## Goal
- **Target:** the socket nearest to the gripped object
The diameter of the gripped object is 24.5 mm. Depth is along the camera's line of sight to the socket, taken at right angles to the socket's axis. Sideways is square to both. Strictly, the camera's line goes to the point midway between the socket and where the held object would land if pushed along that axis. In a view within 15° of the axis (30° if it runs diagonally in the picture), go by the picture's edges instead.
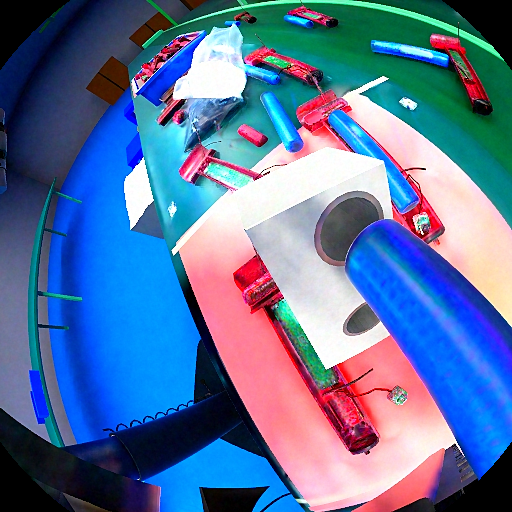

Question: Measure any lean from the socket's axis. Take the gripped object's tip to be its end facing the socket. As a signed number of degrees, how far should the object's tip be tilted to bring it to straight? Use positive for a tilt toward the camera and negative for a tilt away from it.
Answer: -6°
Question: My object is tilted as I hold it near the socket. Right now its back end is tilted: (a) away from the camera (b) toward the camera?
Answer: a
